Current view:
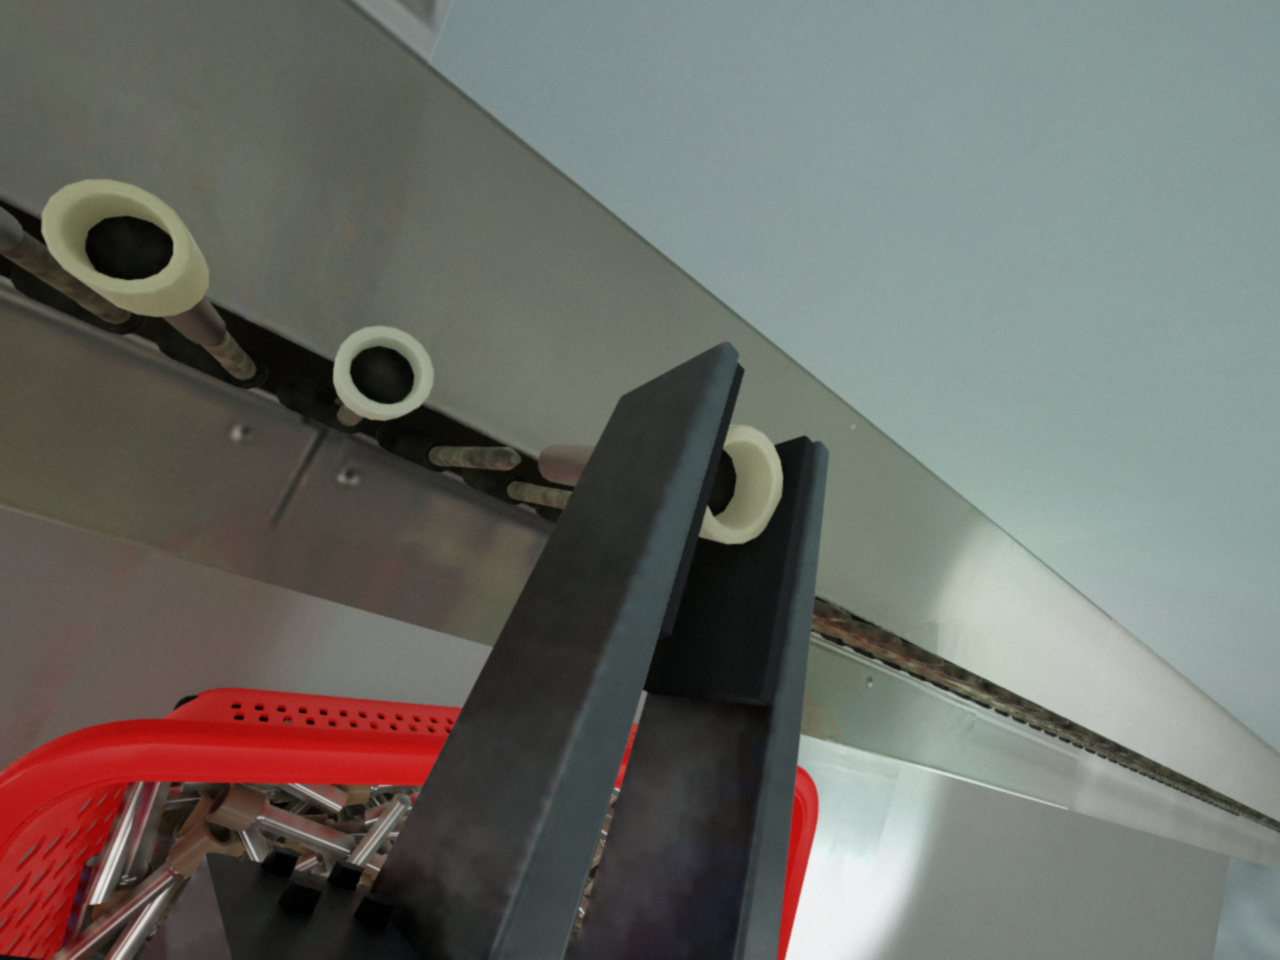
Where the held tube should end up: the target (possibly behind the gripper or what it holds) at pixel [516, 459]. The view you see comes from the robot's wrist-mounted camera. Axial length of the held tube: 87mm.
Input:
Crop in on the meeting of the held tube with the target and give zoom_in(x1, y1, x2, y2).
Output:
zoom_in(490, 410, 610, 530)
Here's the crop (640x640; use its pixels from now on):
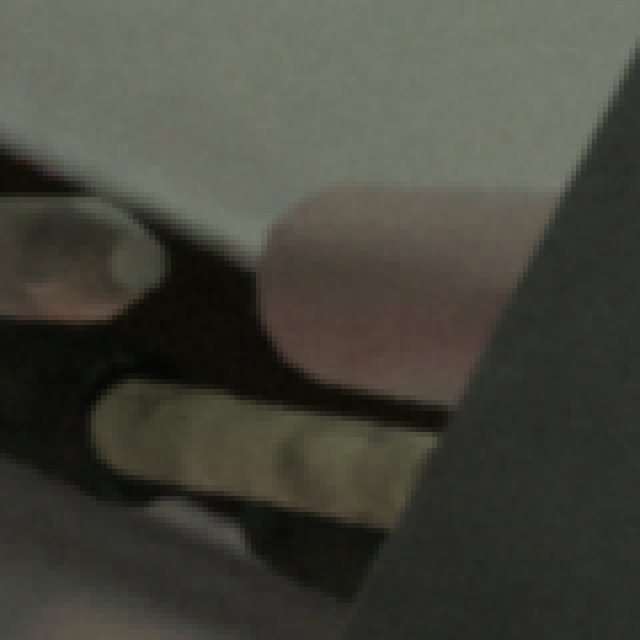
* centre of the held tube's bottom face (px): x=352, y=284
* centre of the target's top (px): x=138, y=262
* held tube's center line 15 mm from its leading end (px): x=457, y=297
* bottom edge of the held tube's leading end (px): x=347, y=387
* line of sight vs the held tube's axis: 22.3 deg
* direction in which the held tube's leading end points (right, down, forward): [-0.52, -0.07, 0.85]
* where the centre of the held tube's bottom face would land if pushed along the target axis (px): x=191, y=276

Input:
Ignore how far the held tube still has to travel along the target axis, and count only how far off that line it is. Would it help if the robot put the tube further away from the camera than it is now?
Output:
No

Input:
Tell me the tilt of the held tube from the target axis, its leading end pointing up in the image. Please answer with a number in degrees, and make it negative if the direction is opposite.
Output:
1.4

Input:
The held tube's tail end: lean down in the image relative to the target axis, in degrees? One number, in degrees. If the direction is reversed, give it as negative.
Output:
1.4

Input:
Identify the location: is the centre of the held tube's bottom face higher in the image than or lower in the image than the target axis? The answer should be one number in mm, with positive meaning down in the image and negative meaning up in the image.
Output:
0.8
